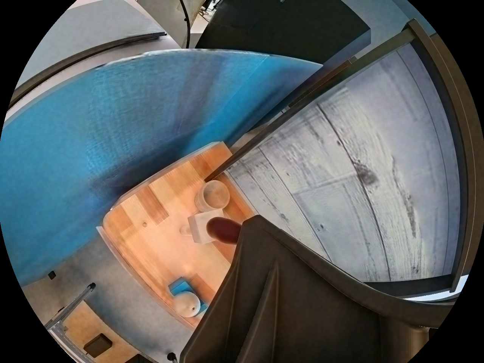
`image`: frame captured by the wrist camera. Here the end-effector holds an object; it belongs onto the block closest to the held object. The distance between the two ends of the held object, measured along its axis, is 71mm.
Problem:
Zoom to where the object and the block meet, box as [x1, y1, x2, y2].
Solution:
[170, 170, 270, 270]
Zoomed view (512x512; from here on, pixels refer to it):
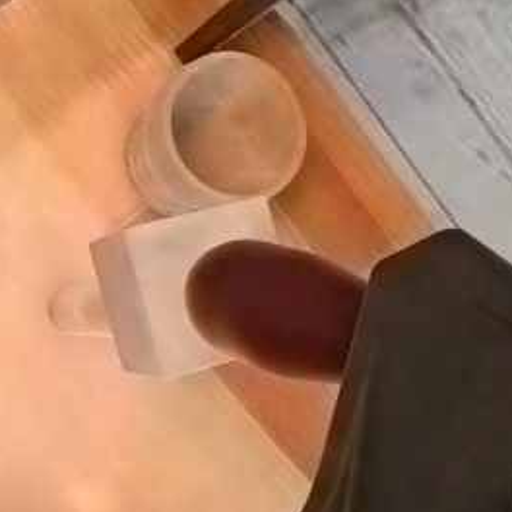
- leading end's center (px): (227, 292)
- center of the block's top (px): (217, 284)
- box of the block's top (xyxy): [122, 192, 307, 381]
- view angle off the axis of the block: 21°
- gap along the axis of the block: 15 mm
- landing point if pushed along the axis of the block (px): (195, 295)
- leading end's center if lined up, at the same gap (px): (251, 279)
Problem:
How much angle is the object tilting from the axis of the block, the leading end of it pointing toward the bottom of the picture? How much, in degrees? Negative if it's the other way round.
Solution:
-12
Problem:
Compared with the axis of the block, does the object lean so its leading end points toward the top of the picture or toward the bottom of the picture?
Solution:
up
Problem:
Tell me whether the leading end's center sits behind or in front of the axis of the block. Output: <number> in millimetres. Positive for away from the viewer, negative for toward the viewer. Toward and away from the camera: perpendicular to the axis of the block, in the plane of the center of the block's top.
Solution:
-4
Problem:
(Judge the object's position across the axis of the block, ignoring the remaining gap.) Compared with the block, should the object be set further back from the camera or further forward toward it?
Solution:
Further back
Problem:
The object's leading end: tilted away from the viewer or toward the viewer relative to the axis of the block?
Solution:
toward
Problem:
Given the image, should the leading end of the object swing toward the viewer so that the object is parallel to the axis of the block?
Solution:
no
